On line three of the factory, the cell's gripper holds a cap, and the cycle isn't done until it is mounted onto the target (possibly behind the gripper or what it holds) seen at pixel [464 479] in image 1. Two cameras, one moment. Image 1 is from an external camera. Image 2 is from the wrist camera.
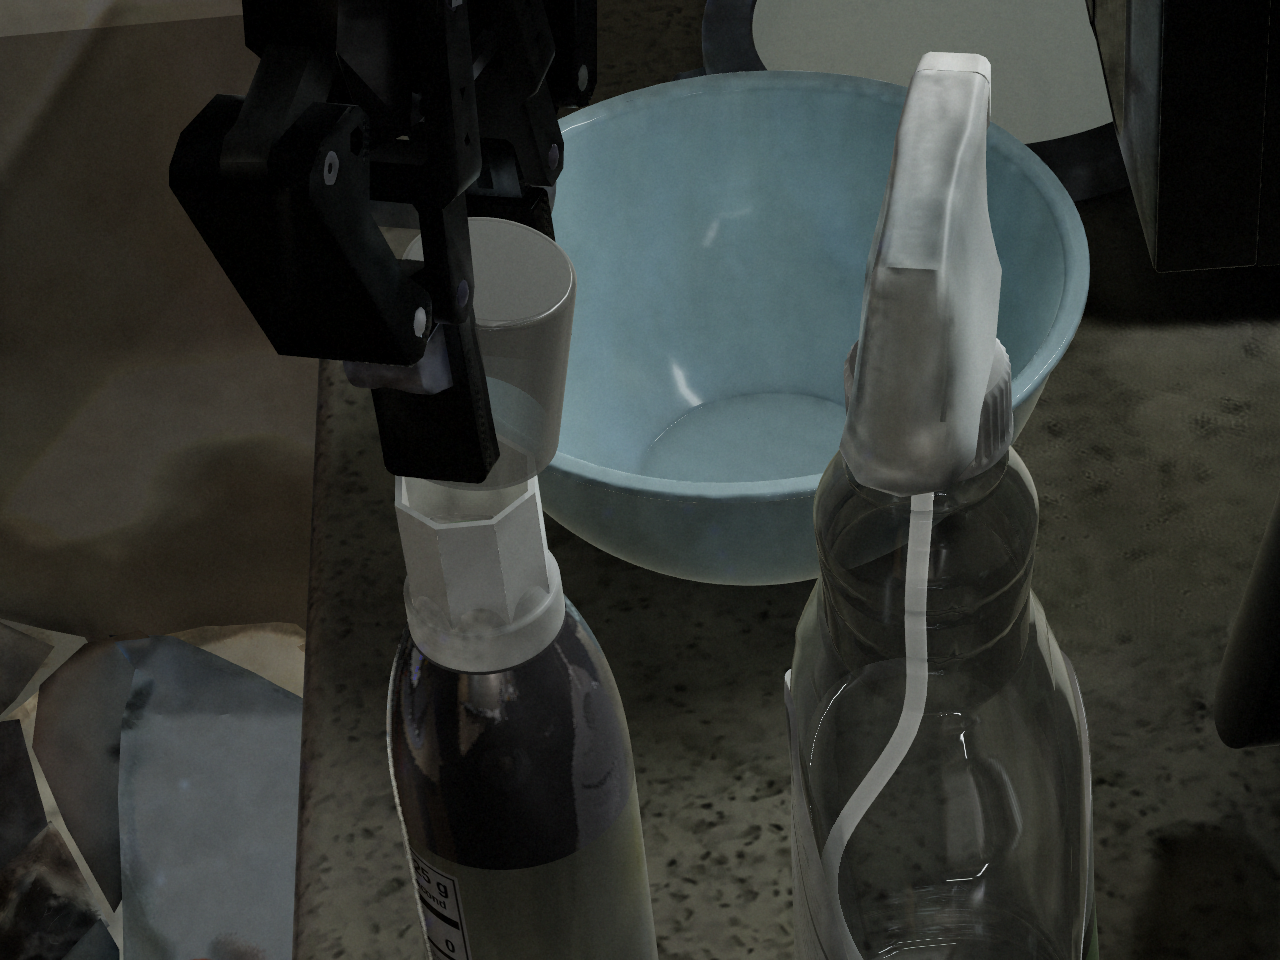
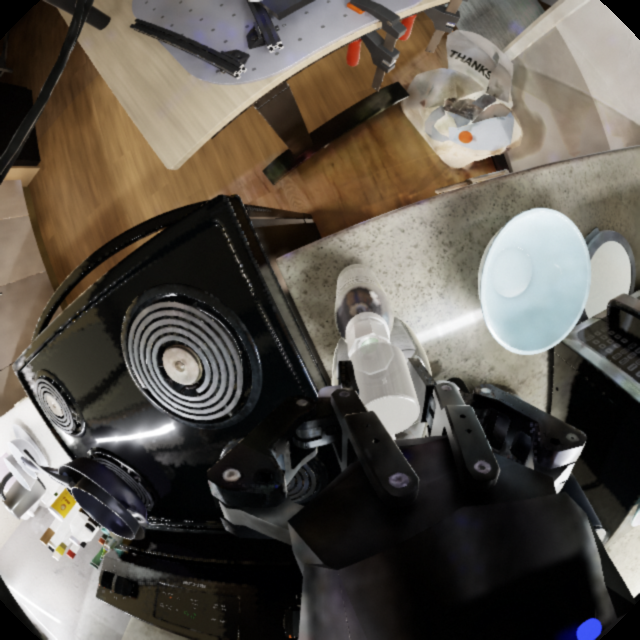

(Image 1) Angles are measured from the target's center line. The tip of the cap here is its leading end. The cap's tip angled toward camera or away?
away
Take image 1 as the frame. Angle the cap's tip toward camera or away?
toward
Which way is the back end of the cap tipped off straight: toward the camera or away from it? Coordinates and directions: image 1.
The back end is tipped toward the camera.
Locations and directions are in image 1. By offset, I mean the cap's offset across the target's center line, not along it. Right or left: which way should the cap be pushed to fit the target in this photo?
It should be pushed to the left.
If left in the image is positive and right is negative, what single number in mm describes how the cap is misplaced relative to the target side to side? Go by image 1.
-2.5 mm
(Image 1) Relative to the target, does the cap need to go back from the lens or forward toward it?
Forward toward the lens, 1.0 mm.
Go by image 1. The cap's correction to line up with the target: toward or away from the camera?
Toward
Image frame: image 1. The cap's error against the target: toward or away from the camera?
Away
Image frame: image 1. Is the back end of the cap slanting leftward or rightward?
It slants rightward.
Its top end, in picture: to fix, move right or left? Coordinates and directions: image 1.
left
